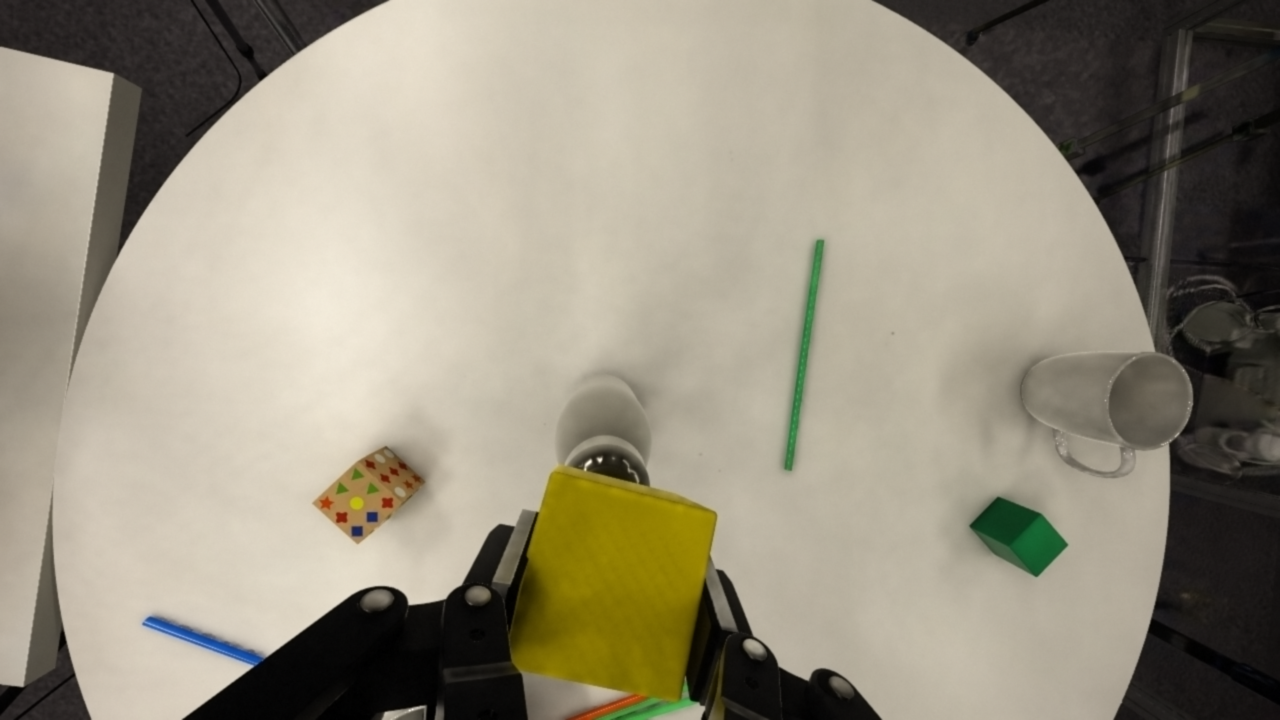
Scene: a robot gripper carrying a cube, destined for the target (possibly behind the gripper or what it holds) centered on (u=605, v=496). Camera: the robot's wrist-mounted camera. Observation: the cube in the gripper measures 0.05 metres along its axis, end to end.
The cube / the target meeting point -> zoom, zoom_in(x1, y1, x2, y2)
zoom_in(420, 380, 760, 720)
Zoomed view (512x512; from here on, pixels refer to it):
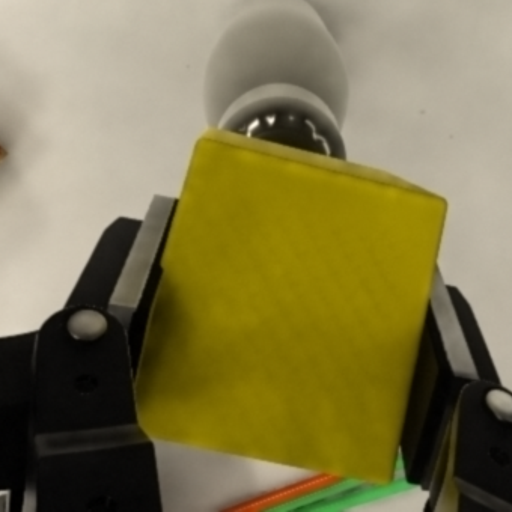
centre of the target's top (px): (279,175)
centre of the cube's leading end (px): (274,246)
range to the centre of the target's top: 20.3 cm
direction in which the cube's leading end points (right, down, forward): [-0.15, 0.20, 0.97]
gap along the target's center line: 30 mm
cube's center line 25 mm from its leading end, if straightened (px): (275,302)
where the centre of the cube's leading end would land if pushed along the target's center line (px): (273,198)
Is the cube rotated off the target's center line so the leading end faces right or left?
left
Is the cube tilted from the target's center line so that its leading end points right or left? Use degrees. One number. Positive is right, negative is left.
-4
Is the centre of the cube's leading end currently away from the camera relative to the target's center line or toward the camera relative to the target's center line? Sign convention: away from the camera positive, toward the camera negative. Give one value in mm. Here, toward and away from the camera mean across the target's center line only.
7
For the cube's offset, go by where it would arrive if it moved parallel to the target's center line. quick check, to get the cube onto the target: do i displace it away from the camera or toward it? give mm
toward the camera, 7 mm
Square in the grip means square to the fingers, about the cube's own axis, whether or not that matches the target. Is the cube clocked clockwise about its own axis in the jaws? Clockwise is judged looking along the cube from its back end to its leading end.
yes
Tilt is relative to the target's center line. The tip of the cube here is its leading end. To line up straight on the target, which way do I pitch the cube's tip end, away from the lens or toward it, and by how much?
Toward the lens, 14°
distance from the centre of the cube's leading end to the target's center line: 7 mm
